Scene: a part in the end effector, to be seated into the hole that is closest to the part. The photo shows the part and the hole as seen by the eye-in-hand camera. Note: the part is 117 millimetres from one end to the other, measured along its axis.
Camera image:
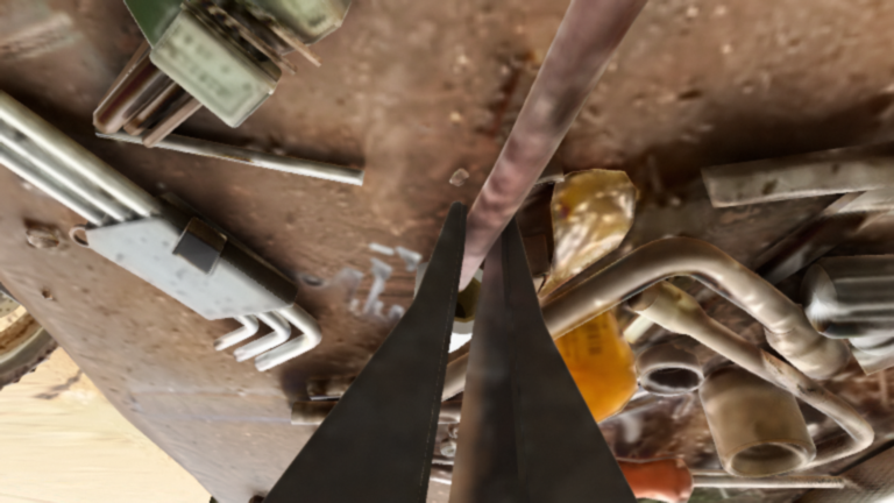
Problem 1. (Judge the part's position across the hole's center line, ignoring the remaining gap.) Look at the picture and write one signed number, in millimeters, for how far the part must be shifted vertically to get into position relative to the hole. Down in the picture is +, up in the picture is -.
-3.1 mm

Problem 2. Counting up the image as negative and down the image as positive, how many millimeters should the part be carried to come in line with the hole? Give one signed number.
-3.1 mm

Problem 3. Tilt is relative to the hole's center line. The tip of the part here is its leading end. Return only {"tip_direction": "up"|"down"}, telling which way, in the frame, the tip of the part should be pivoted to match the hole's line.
{"tip_direction": "up"}

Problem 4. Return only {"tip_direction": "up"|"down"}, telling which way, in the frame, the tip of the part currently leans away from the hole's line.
{"tip_direction": "down"}

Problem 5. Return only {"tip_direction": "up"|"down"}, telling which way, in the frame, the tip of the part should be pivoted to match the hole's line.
{"tip_direction": "up"}

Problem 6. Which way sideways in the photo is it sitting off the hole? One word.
left

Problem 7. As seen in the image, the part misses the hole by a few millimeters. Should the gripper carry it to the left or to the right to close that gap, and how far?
To the right, 8.7 mm

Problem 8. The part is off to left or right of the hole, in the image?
Left
